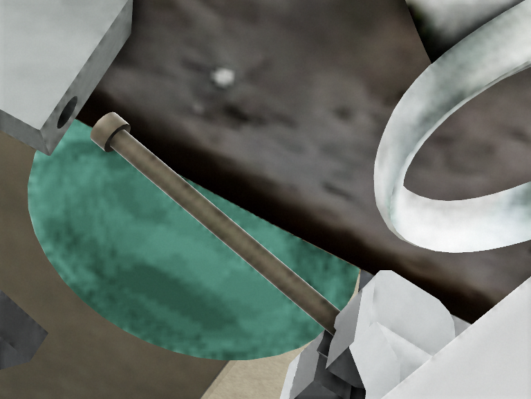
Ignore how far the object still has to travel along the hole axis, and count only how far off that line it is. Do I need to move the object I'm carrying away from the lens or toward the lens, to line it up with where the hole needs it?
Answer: I need to move it away from the lens.
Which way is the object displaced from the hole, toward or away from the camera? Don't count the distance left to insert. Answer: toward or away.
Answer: toward
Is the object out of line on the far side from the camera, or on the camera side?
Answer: On the camera side, 9.0 mm.
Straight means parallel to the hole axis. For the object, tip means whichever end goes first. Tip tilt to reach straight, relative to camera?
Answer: 14° toward the camera.
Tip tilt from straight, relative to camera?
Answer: 14° away from the camera.
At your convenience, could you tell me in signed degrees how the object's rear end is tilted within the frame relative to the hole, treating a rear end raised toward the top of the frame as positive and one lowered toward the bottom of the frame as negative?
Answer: -11°
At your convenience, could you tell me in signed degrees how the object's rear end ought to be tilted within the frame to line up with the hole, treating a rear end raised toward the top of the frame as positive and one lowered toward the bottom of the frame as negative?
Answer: +11°
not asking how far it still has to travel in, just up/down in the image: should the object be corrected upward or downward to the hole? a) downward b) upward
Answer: a
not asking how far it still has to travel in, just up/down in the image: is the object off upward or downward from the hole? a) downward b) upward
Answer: b
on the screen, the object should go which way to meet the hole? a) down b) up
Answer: a
